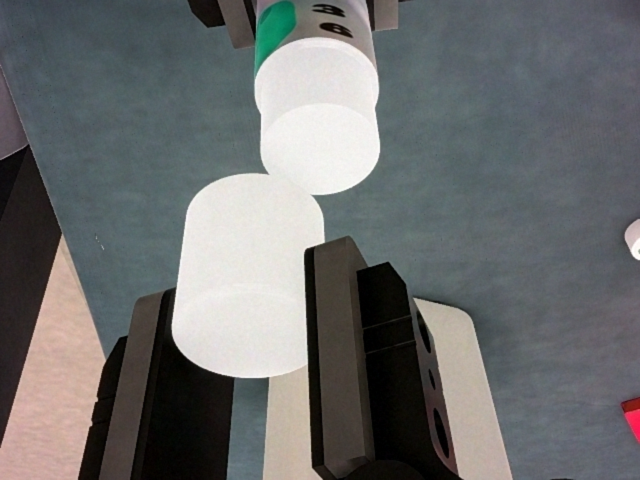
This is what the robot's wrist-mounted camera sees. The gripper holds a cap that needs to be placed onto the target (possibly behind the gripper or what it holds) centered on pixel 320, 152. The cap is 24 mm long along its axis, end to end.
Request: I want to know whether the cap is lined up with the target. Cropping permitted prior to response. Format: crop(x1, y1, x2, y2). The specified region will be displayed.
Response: crop(80, 40, 460, 420)
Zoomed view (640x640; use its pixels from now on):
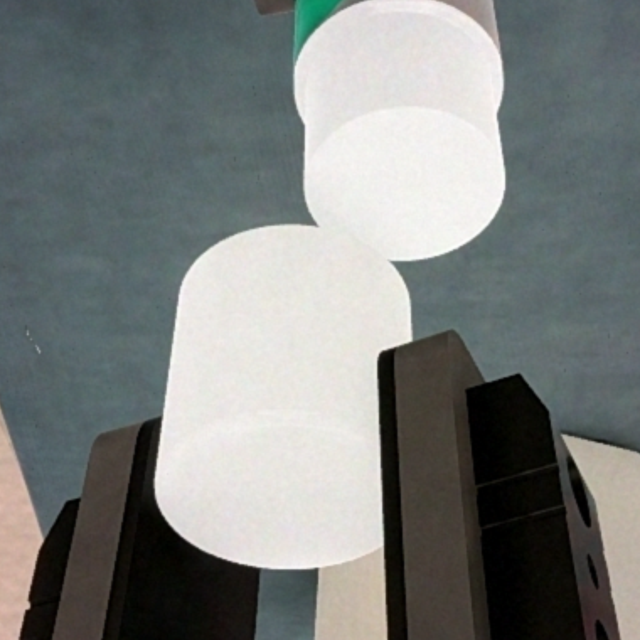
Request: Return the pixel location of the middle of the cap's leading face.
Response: (295, 309)
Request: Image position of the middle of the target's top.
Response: (404, 189)
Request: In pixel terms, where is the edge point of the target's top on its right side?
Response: (506, 190)
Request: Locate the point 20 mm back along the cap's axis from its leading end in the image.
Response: (288, 467)
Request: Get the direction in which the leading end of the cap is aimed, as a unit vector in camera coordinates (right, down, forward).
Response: [-0.03, -0.73, 0.68]
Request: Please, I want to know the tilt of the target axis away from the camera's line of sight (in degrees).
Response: 40.3 degrees
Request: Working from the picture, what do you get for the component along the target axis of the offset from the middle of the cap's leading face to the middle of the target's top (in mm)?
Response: 7 mm
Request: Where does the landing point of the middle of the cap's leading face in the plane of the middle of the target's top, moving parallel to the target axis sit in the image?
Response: (297, 264)
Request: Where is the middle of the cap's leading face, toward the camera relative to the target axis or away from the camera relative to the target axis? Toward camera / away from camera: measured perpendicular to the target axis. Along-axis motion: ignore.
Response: Away
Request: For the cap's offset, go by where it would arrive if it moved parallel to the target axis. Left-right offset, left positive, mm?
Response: 11 mm
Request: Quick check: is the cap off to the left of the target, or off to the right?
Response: It's off to the left.
